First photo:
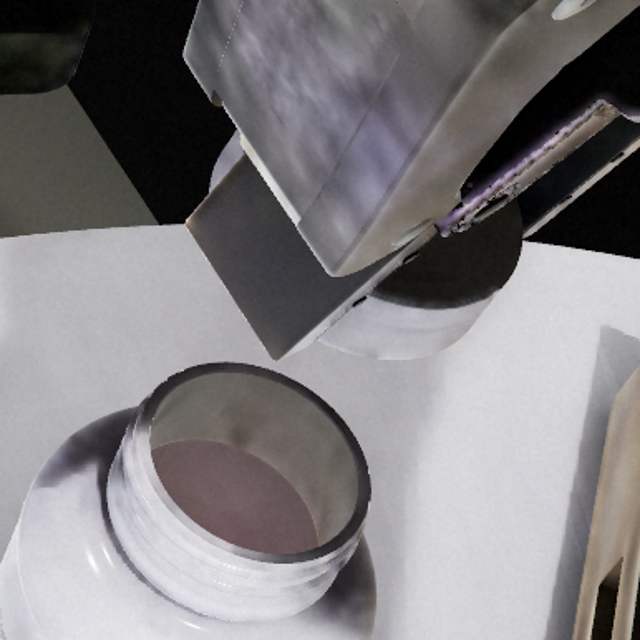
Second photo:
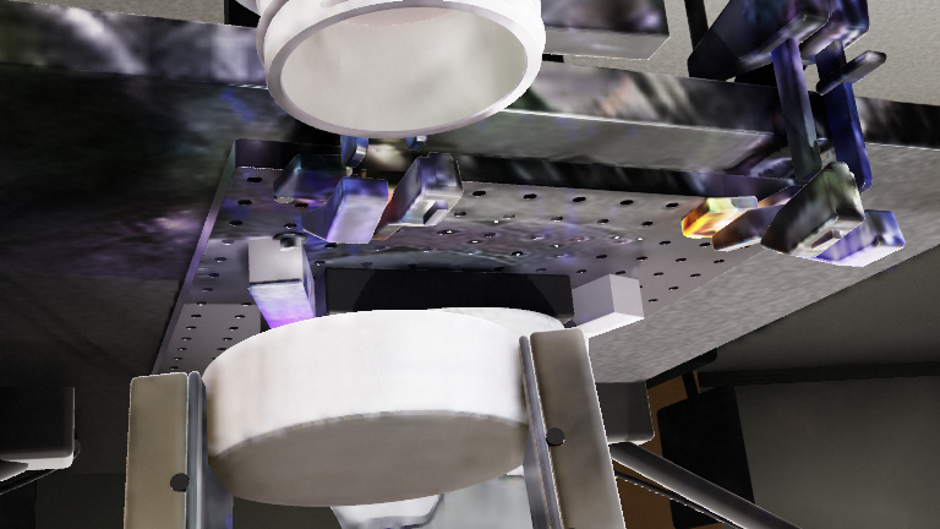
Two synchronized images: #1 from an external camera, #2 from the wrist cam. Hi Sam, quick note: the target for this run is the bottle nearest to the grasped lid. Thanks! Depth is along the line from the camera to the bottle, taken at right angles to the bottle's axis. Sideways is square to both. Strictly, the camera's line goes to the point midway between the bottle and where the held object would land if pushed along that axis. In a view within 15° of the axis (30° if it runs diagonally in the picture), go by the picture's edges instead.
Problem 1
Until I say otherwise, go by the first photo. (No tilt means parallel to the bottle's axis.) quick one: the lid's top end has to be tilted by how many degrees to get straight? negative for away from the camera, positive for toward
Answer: -2.8°
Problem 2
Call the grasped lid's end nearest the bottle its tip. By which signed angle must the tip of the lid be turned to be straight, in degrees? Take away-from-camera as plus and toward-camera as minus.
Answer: -2.8°
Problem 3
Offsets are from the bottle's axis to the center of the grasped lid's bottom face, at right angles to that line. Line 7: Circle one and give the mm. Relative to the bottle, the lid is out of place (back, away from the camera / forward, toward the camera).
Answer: Back, away from the camera, 11 mm
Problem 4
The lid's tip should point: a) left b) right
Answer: b
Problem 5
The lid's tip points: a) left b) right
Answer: a
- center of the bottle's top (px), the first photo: (255,458)
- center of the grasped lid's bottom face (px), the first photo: (348,233)
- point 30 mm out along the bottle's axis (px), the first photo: (328,324)
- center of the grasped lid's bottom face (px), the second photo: (369,375)
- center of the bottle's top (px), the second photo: (405,77)
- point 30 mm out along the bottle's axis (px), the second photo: (429,300)
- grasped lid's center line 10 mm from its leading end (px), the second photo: (375,455)
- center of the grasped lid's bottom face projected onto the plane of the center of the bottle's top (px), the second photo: (346,110)
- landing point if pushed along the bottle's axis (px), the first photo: (261,399)
